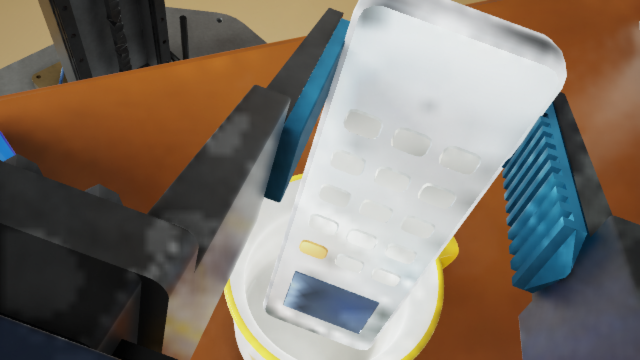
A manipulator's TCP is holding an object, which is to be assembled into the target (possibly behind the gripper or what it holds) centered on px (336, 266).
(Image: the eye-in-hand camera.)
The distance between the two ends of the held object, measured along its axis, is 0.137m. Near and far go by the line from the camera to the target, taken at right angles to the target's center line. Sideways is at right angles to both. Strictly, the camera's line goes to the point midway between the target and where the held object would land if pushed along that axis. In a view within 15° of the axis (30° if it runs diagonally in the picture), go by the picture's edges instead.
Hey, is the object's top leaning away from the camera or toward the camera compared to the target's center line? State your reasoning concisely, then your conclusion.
Bottom at [317, 321]
50 mm back along its center line: [351, 253]
If it were straight, that would be at [343, 276]
The difference has a component of 25.3 px away from the camera
At about 2.88 px/mm, that's 25.3 / 2.88 = 8.8 mm
Its top leans asin(8.8 / 50) = 10° that way, so its bottom points toward the camera
So: Away

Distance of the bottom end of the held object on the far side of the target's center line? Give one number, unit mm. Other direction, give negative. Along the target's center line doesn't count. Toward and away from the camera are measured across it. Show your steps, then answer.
Bottom at [317, 321], target at [336, 266]
Gap along the axis ≈ 17.2 mm
Pushed straight in, it lands at [310, 332]
Its miss has a component of 71.0 px toward the camera
Scale that way ≈ 2.17 px/mm
Offset = 71.0 / 2.17 = 32.7 mm
So: -32.7
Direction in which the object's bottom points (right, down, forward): [-0.22, 0.64, 0.73]
